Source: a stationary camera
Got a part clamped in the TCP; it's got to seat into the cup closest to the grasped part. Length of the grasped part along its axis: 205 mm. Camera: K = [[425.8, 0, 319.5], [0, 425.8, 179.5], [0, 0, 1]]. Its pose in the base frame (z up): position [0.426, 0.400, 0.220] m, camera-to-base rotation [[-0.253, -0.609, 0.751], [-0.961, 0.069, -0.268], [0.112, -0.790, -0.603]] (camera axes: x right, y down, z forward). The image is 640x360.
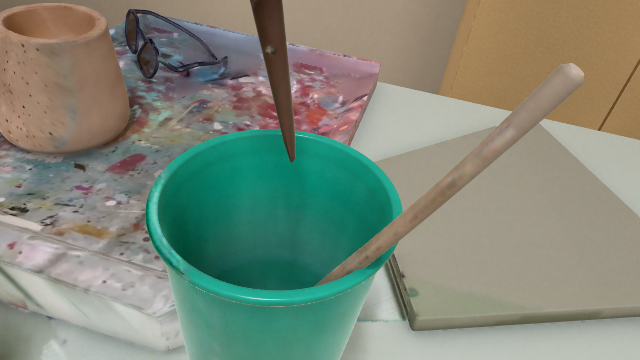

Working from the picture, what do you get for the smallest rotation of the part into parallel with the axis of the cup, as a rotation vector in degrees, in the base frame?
[12, -1, 0]
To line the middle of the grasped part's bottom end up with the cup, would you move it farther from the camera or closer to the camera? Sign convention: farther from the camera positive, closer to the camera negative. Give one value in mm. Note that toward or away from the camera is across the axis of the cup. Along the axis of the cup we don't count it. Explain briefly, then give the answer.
Bottom at [292, 157], cup at [279, 194]
Gap along the axis ≈ 17.8 mm
Pushed straight in, it lands at [288, 200]
Its miss has a component of 5.9 px closer to the camera
Scale that way ≈ 1.88 px/mm
Offset = 5.9 / 1.88 = 3.1 mm
Final answer: 3.1
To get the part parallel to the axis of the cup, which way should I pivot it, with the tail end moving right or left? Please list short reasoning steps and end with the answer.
Bottom at [292, 157]
30 mm back along its center line: [277, 68]
If it were straight, that would be at [300, 66]
The difference has a component of 23.0 px left
At about 3.72 px/mm, that's 23.0 / 3.72 = 6.2 mm
Its tail end leans asin(6.2 / 30) = 12° that way, so its bottom points right
Final answer: Right
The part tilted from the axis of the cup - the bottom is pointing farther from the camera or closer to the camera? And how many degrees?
Farther, 2°
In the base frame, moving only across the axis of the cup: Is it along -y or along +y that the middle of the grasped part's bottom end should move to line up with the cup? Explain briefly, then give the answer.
Move right ≈ -3.5 mm, along [-0.24, -0.97, 0.00]
Move farther from the camera ≈ 3.1 mm, along [0.97, -0.24, 0.00]
y: -3.5 × -0.97 + 3.1 × -0.24 = 2.7 mm
Final answer: +y
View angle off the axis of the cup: 50°
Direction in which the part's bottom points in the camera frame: [0.09, 0.76, 0.64]
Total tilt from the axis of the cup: 12°
